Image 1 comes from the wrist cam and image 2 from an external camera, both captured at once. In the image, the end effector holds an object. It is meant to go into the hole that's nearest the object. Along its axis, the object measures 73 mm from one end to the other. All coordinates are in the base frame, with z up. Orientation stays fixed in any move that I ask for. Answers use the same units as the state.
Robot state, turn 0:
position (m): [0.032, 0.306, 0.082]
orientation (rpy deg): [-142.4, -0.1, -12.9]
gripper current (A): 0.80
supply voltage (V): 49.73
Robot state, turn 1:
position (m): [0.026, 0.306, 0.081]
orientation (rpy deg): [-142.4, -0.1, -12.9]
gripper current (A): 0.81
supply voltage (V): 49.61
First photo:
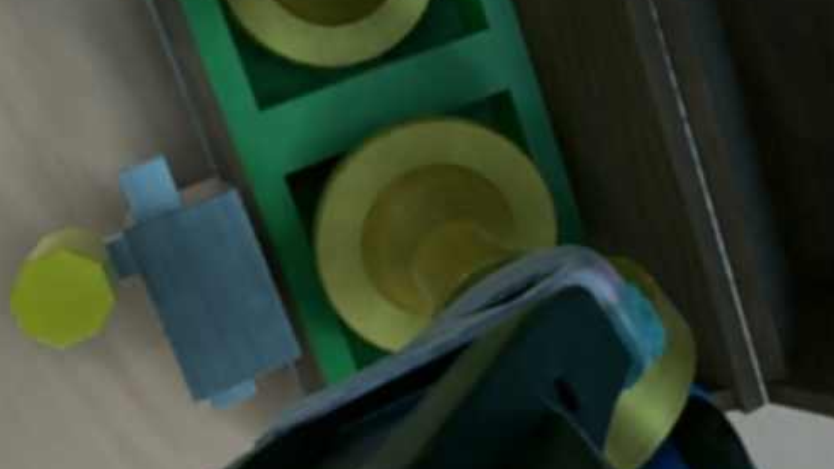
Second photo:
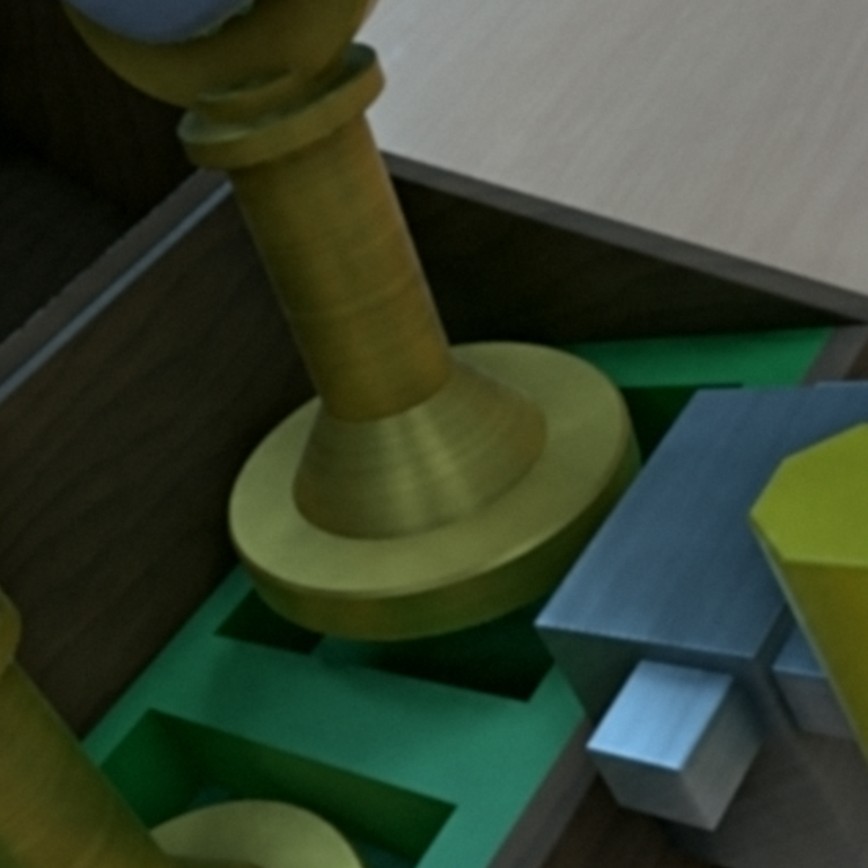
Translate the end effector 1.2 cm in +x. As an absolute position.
[0.038, 0.306, 0.081]
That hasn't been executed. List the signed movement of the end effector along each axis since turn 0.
[-0.006, 0.000, -0.001]
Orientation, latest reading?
[-142.4, -0.1, -12.9]
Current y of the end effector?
0.306 m
